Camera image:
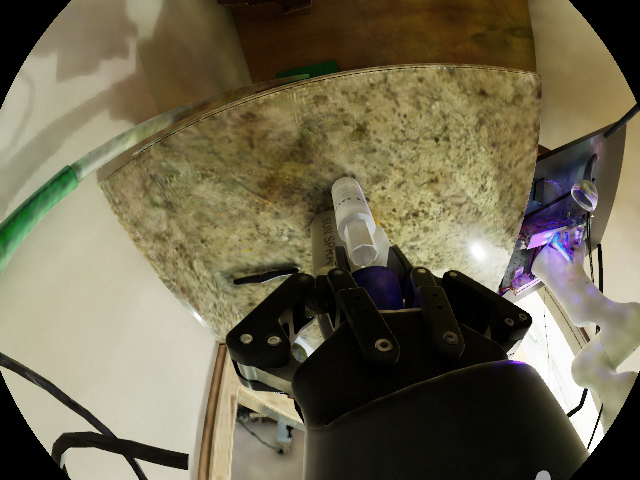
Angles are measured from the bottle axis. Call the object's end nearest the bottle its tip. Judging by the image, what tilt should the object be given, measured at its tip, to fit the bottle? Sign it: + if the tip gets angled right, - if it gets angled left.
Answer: -4°
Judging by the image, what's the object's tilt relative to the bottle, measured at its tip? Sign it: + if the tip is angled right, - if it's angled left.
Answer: 4°
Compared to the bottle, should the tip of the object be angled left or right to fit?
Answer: Left.
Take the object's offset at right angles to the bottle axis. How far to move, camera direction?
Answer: 9.8 mm away from the camera.
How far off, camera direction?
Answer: 9.8 mm too close to the camera.
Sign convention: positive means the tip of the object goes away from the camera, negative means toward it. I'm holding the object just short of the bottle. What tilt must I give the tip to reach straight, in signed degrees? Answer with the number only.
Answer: 4
